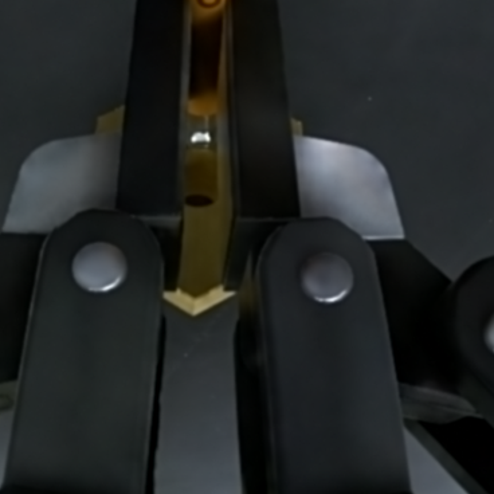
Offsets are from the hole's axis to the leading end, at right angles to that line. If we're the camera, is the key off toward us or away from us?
away from us
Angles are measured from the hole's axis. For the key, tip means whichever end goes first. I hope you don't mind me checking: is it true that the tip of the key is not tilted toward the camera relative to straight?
No
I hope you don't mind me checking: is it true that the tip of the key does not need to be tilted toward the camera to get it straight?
Yes
